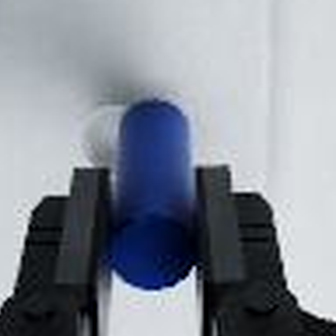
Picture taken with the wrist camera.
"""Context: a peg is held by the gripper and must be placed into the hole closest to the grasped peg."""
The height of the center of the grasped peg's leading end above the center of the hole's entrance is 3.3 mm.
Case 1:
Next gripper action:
Swing the peg's rear end 5 degrees to the left, pivoting on its leading end. Shift the peg 7.4 mm to the left and 5.9 mm away from the viewer. Then slide it straight in.
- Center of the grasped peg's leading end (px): [154, 131]
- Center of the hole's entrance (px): [117, 140]
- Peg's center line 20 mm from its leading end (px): [153, 175]
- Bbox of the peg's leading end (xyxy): [118, 98, 190, 163]
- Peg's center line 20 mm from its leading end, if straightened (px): [146, 170]
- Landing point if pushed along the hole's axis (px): [155, 125]
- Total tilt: 5 degrees
